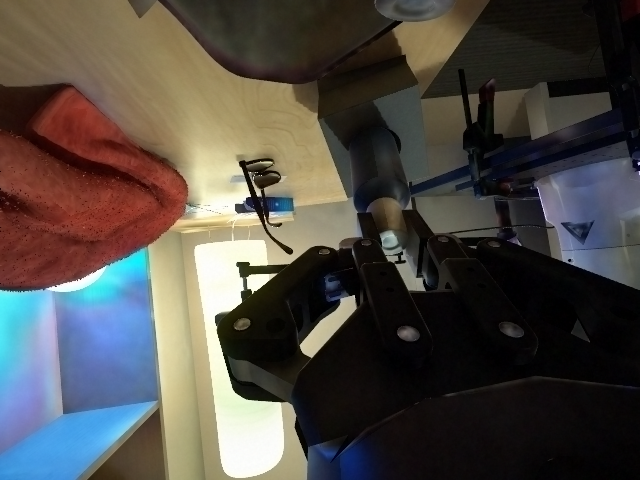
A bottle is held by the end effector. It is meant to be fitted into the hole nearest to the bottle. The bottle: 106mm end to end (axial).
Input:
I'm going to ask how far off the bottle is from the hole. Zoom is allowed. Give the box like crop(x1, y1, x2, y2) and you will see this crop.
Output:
crop(250, 80, 450, 280)
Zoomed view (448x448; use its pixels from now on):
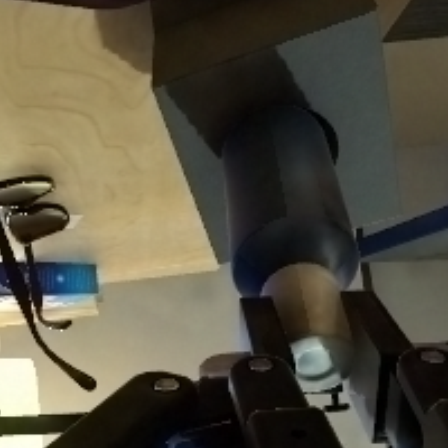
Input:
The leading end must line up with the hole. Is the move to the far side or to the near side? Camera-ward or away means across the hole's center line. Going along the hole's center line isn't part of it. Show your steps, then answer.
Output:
Leading end at (272, 150), hole at (282, 157)
Gap along the axis ≈ 3.0 mm
Pushed straight in, it lands at (271, 145)
Its miss has a component of 14.6 px to the near side
Scale that way ≈ 2.51 px/mm
Offset = 14.6 / 2.51 = 5.8 mm
Answer: far side
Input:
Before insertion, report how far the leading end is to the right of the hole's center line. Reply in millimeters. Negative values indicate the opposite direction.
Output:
-2.9
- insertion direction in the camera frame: [0.02, -0.72, 0.69]
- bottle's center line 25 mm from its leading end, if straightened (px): (280, 189)
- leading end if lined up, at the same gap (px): (283, 162)
